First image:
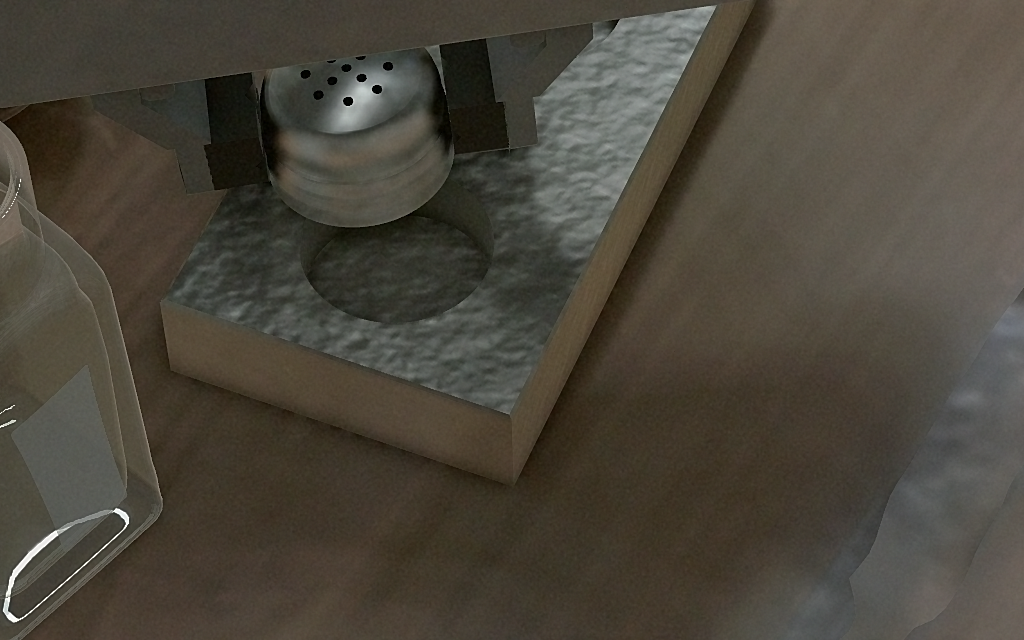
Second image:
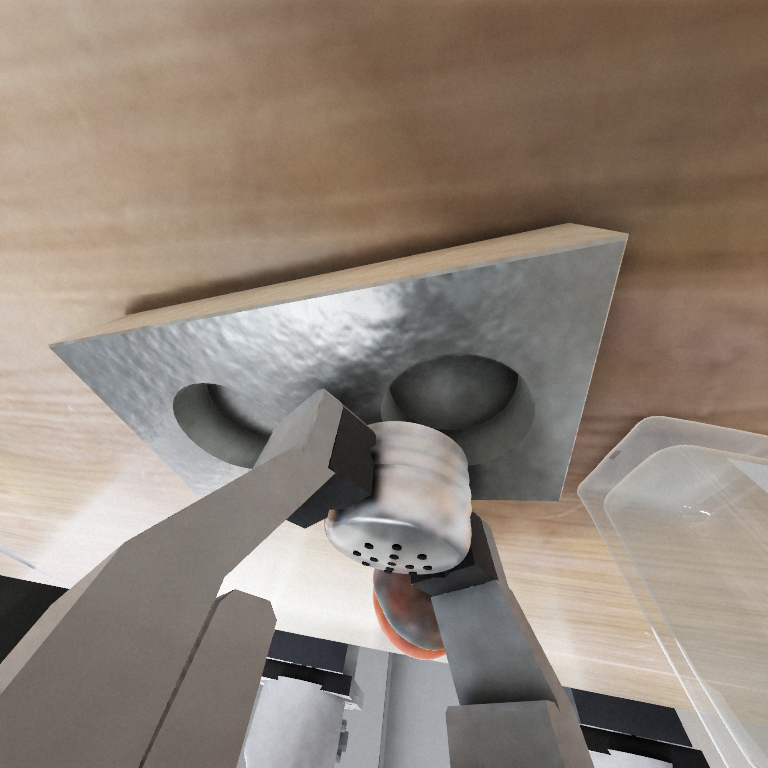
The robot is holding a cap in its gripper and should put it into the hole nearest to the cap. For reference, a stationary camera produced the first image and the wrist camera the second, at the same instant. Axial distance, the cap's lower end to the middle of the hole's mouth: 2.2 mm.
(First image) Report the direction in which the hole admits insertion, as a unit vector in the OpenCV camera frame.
[0.02, 0.59, 0.81]
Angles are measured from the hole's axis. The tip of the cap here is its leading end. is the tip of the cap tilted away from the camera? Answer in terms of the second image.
no
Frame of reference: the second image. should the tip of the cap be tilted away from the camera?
yes
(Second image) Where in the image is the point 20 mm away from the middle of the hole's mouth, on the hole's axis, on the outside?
(461, 500)
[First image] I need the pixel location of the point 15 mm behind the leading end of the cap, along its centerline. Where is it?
(351, 97)
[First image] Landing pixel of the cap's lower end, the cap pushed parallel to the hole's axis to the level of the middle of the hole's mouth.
(361, 163)
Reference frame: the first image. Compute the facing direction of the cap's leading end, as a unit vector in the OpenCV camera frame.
[0.08, 0.62, 0.78]
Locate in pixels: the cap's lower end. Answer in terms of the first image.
(360, 155)
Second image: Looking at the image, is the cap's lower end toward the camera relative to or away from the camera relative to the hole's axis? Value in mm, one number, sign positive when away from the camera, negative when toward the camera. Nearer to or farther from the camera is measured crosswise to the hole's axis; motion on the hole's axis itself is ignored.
14.7
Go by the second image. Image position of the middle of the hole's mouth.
(453, 418)
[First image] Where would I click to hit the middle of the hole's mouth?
(396, 244)
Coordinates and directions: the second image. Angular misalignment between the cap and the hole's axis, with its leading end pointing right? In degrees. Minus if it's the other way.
0
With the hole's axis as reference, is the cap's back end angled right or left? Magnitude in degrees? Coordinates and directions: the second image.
0 degrees
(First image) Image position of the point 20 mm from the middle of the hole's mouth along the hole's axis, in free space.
(391, 171)
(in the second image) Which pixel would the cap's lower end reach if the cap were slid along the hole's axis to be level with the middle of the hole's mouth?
(402, 457)
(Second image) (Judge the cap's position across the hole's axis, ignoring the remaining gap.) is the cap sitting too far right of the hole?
no
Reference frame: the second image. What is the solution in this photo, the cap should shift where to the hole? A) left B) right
B
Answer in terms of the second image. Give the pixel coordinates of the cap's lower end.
(402, 464)
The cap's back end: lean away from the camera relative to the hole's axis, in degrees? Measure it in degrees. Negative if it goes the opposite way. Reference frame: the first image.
2
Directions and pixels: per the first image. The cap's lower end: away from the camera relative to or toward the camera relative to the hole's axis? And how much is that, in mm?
18.4 mm away
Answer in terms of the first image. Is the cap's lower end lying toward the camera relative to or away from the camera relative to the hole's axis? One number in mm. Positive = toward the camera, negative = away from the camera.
-18.4
